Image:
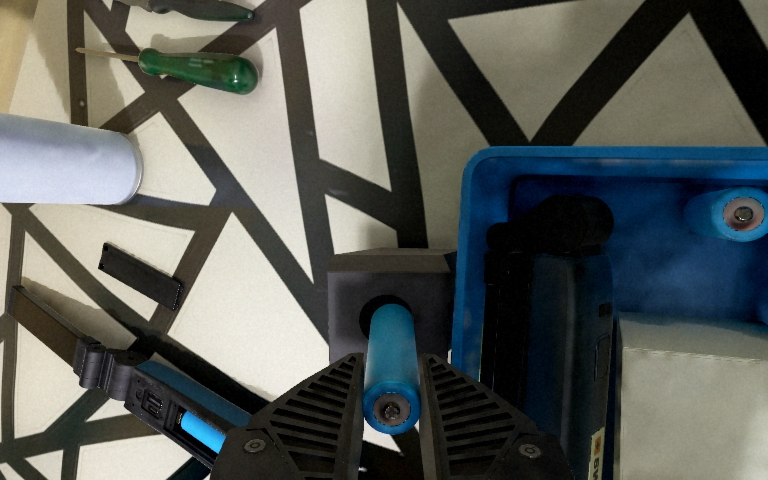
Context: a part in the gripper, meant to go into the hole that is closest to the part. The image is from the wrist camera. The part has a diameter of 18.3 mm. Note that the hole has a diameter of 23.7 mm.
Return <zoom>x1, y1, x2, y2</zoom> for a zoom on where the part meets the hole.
<zoom>290, 270, 440, 420</zoom>
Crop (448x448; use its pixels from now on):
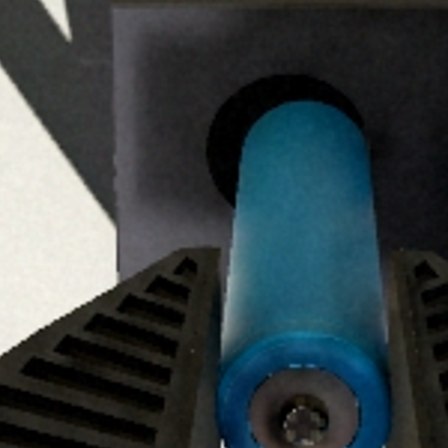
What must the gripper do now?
Move the part 2.4 mm left. Then slide it straight in.
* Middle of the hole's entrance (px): (287, 151)
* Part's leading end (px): (304, 158)
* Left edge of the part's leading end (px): (241, 159)
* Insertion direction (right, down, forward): [0.00, -0.23, 0.97]
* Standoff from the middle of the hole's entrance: 1.3 mm
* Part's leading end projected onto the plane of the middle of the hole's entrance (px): (304, 155)
